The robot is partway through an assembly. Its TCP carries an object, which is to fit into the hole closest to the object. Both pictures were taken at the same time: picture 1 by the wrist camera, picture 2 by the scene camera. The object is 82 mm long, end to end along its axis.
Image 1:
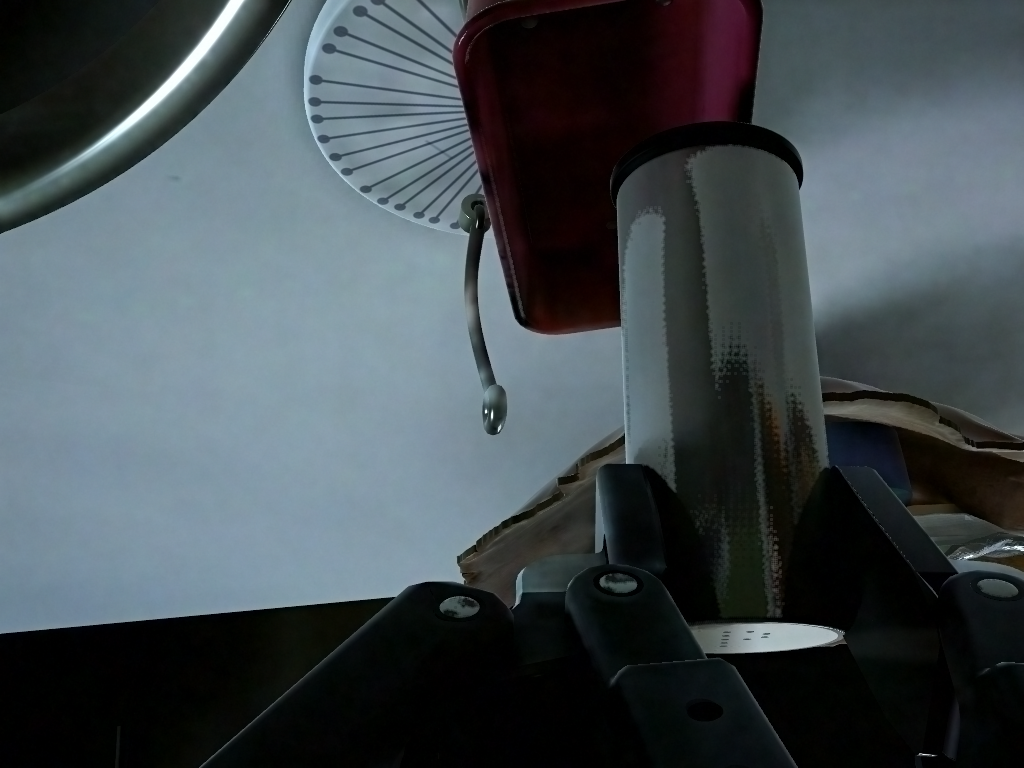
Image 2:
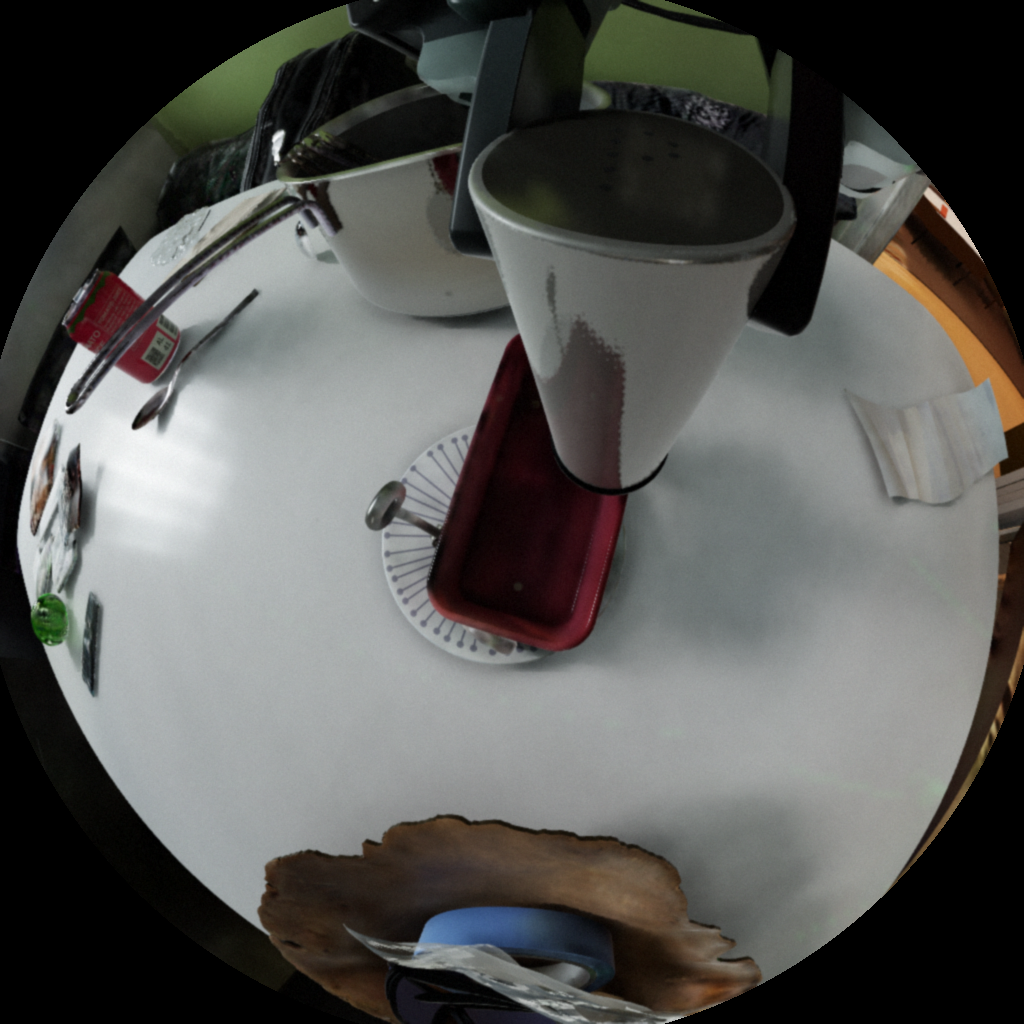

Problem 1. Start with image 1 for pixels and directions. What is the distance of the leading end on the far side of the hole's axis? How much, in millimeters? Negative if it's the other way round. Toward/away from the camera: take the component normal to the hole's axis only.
-9.8
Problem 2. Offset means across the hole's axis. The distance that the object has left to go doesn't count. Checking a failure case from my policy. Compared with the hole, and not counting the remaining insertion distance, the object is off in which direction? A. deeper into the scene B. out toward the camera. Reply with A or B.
B
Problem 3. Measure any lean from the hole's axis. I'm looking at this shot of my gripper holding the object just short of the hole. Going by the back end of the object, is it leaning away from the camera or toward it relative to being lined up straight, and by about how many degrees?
Away from the camera, 4.4°
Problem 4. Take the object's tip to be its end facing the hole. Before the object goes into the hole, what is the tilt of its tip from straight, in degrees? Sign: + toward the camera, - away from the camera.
+4.4°
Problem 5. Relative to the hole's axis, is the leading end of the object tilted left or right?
right
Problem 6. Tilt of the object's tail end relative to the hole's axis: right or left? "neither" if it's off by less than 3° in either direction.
left
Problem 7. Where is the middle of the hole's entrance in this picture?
(617, 195)
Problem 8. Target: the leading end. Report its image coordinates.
(704, 176)
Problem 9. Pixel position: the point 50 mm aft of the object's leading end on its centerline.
(723, 439)
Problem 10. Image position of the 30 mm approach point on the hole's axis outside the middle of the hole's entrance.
(636, 328)
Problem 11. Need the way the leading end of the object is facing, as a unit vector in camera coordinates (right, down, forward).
[0.01, -0.93, 0.37]
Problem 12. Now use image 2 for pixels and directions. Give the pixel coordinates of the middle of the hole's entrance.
(548, 468)
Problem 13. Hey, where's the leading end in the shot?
(610, 437)
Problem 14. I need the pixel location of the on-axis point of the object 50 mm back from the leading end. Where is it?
(623, 334)
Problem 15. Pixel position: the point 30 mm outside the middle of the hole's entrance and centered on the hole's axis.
(547, 424)
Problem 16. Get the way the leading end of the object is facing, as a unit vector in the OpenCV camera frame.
[0.20, 0.14, 0.97]
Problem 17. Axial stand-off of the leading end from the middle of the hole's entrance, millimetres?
6.9 mm
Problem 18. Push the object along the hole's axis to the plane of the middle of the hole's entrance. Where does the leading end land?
(606, 446)
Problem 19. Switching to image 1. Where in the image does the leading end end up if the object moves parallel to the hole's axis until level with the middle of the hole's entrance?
(698, 146)
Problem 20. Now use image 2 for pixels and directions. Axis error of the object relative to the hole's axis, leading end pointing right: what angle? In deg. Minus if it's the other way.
5.3
